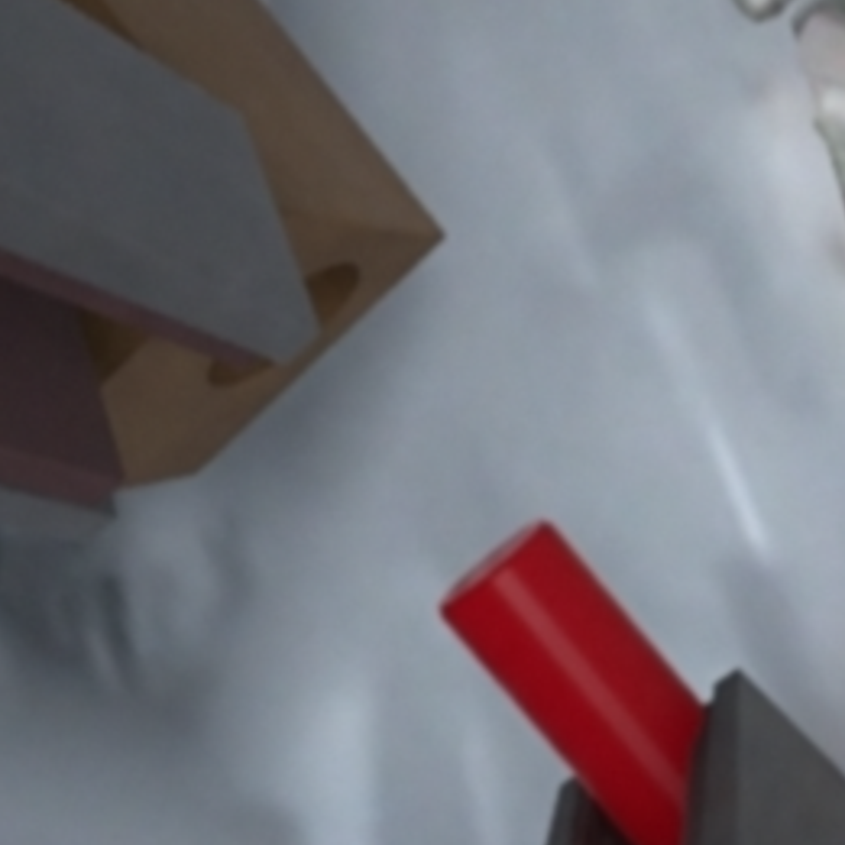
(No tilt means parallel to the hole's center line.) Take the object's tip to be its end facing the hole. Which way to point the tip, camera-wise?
Away from the camera.
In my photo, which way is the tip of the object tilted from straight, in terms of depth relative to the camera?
Toward the camera
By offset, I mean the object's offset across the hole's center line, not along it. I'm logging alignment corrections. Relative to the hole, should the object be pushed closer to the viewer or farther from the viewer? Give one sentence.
It should be pushed farther from the viewer.
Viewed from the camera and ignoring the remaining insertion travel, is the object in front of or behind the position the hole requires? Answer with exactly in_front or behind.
in_front
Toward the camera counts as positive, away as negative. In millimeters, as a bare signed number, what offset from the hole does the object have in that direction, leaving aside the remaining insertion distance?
7
